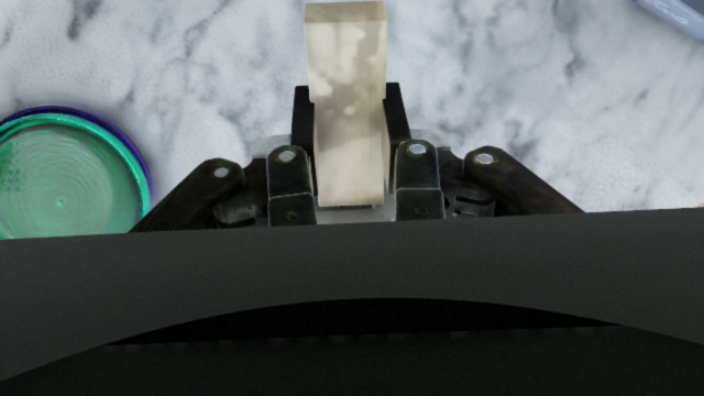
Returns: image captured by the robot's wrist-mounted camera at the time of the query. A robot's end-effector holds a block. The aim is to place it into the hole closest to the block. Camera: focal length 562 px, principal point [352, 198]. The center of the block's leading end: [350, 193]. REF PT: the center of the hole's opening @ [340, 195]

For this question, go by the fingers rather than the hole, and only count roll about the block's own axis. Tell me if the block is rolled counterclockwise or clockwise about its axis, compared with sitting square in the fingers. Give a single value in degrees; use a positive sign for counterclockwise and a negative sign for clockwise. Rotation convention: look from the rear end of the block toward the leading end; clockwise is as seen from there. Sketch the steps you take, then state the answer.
Across its leading end, its midline runs from [318, 194] to [382, 192]
Square in the fingers, that would run from [318, 195] to [382, 192]
So it's rolled about 1° clockwise
Final answer: -1

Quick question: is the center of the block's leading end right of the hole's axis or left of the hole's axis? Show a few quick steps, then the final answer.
Leading end at [350, 193], hole at [340, 195]
Gap along the axis ≈ 1.2 mm
Pushed straight in, it lands at [350, 195]
Its miss has a component of 10.1 px right
Scale that way ≈ 2.5 px/mm
Offset = 10.1 / 2.5 = 4.0 mm
Final answer: Right

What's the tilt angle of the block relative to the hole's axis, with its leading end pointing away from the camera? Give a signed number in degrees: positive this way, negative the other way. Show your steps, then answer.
Leading end at [350, 193]
50 mm back along its center line: [347, 83]
If it were straight, that would be at [347, 89]
The difference has a component of 6.7 px farther from the camera
At about 1.75 px/mm, that's 6.7 / 1.75 = 3.8 mm
Its rear end leans asin(3.8 / 50) = 4° that way, so its leading end points closer to the camera
Final answer: -4

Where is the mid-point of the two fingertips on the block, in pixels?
[347, 107]

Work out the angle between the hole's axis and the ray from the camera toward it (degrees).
44

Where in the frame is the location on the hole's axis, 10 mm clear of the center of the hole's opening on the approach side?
[339, 177]

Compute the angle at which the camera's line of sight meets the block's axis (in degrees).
48

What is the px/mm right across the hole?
2.5

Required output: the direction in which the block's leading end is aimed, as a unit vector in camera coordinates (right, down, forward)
[0.02, 0.74, 0.67]

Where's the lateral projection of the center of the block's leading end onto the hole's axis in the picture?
[340, 193]
